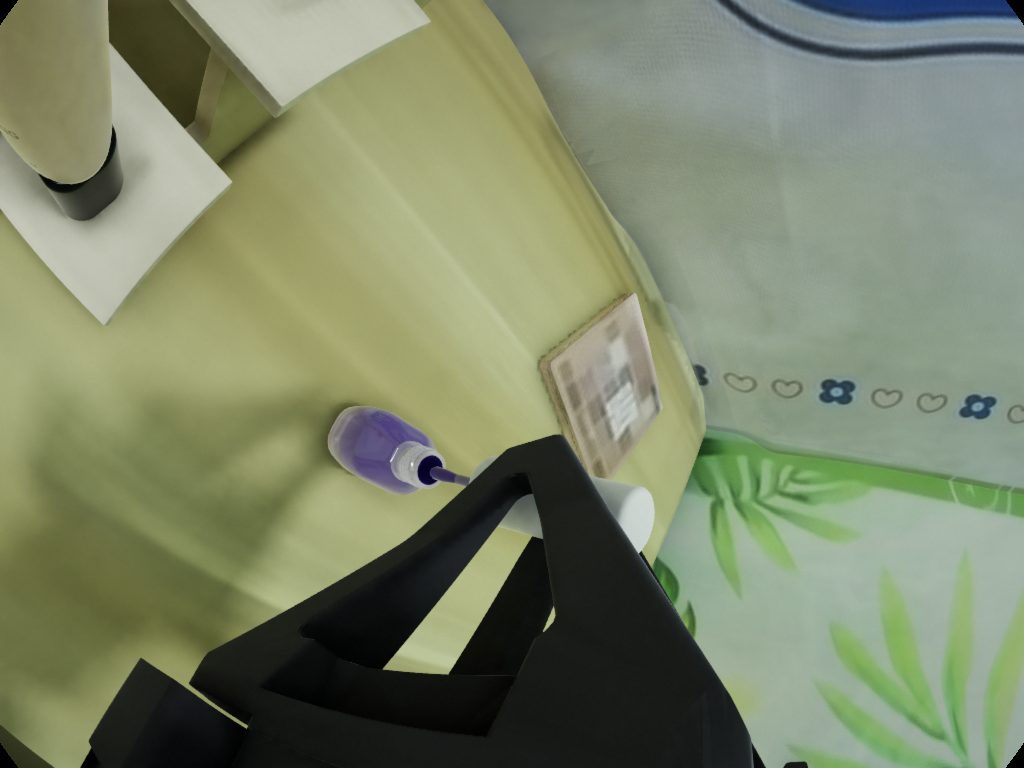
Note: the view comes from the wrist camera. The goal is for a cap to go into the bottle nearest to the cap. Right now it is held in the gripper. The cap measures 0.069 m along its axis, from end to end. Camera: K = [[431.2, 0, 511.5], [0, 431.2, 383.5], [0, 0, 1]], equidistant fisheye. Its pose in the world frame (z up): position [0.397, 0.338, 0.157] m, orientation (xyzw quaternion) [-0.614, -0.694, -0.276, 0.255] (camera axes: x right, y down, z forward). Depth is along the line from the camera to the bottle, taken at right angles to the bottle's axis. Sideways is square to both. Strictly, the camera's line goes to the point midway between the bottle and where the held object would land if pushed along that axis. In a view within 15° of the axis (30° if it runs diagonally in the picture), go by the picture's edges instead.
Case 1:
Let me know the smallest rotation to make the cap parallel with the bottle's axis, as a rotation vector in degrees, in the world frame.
[-1, 4, 0]

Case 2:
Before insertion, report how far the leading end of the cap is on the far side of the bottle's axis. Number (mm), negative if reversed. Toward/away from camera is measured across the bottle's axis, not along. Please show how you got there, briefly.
Leading end at x=433, y=472, bottle at x=430, y=470
Gap along the axis ≈ 2.1 mm
Pushed straight in, it lands at x=429, y=470
Its miss has a component of 0.5 px towards the camera
Scale that way ≈ 2.67 px/mm
Offset = 0.5 / 2.67 = 0.2 mm
Answer: -0.2

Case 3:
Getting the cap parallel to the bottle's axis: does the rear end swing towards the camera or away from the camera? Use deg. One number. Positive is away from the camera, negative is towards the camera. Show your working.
If it were straight, the cap would be seen about 37° from end-on
It's seen about 34° from end-on
Its rear end leans 37 - 34 = 3° towards the camera, so its leading end points away from the camera
Answer: +3

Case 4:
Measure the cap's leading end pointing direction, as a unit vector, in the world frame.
[0.07, 0.02, -1.00]

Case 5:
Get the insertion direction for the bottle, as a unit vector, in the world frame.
[0.00, 0.00, -1.00]

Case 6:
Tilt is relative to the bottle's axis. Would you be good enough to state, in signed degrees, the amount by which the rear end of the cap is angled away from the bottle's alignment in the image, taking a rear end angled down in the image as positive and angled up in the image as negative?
-3°

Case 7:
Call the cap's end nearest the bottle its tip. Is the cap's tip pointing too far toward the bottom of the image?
Yes

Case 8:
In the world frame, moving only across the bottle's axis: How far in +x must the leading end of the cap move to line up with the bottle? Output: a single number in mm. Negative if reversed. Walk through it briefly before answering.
Move down in the image ≈ -0.1 mm, along [0.94, -0.35, 0.00]
Move away from the camera ≈ 0.2 mm, along [0.35, 0.94, 0.00]
x: -0.1 × 0.94 + 0.2 × 0.35 = 0.0 mm
Answer: 0.0
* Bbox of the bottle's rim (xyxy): [418, 456, 442, 484]
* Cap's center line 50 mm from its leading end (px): x=563, y=506
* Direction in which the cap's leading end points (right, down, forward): [-0.68, 0.00, 0.73]
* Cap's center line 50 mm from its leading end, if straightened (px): x=564, y=522
